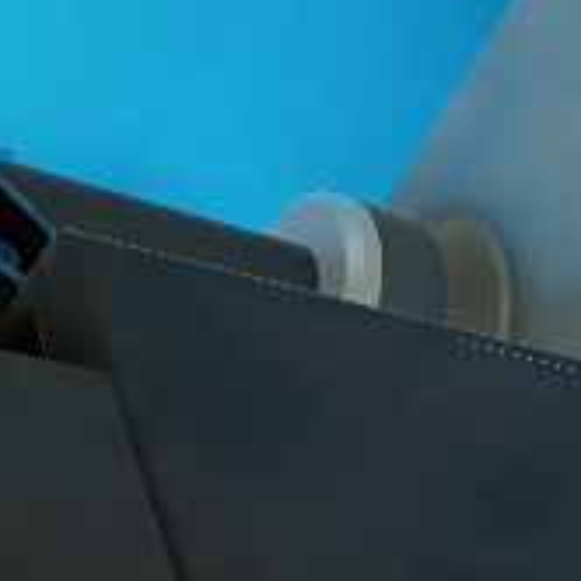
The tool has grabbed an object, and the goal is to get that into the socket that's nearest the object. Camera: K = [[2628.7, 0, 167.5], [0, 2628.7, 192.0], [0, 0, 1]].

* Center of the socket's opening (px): (424, 341)
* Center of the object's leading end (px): (387, 326)
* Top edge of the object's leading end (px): (416, 217)
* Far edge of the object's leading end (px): (331, 310)
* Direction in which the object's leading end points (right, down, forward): [0.86, 0.25, 0.45]
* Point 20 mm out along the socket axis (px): (199, 279)
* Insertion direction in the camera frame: [0.85, 0.25, 0.46]
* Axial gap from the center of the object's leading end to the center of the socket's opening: 1 mm
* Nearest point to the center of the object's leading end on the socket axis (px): (409, 337)
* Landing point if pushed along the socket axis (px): (402, 330)
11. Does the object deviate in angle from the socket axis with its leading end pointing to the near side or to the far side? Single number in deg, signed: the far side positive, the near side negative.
-1
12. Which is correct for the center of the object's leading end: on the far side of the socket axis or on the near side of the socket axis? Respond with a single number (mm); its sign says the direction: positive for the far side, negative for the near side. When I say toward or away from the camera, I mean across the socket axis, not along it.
3
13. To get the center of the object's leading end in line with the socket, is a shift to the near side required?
Yes
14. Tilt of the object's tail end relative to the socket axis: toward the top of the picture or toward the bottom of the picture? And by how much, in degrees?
0 deg
